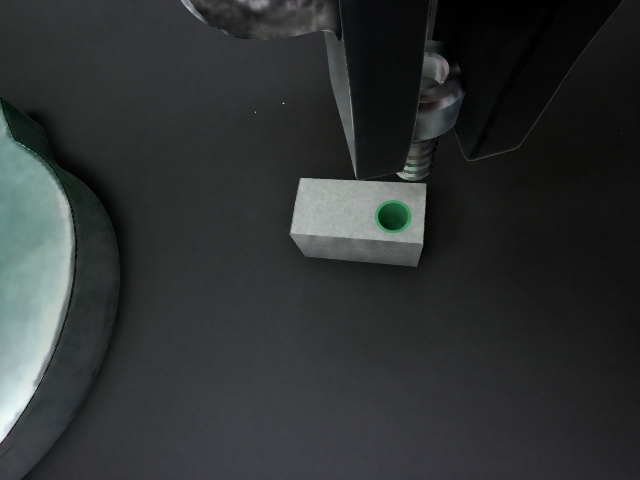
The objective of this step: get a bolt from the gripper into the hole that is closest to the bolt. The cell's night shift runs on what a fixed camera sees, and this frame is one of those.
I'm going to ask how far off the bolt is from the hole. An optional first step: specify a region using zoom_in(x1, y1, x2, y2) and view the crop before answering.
zoom_in(280, 30, 540, 290)
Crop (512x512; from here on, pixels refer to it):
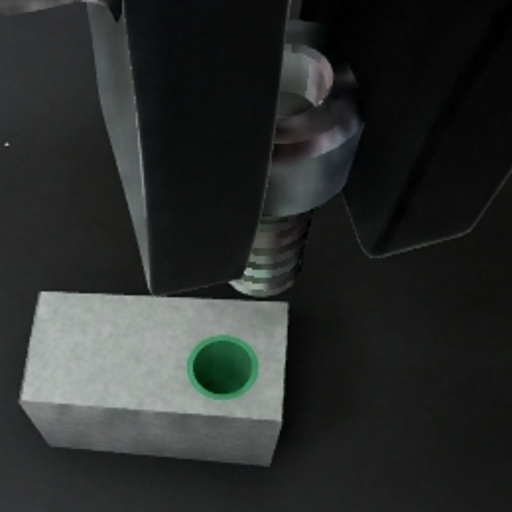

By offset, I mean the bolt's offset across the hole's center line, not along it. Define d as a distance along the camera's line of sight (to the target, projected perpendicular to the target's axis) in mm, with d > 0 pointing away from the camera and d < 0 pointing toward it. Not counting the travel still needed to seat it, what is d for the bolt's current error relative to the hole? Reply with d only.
-1.6

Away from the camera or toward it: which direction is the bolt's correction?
Away from the camera.

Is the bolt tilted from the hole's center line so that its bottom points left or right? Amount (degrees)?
0°

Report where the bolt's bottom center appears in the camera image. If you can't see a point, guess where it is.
(261, 262)

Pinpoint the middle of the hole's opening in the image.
(222, 367)

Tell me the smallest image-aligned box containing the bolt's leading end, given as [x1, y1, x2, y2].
[222, 230, 301, 296]

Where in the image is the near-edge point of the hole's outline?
(219, 394)

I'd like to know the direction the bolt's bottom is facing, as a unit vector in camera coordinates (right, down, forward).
[0.18, 0.34, 0.92]

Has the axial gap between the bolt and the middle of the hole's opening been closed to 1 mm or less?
No

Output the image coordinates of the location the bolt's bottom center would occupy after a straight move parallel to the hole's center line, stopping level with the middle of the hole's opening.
(246, 379)

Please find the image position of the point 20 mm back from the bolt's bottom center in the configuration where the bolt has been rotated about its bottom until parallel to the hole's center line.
(279, 122)
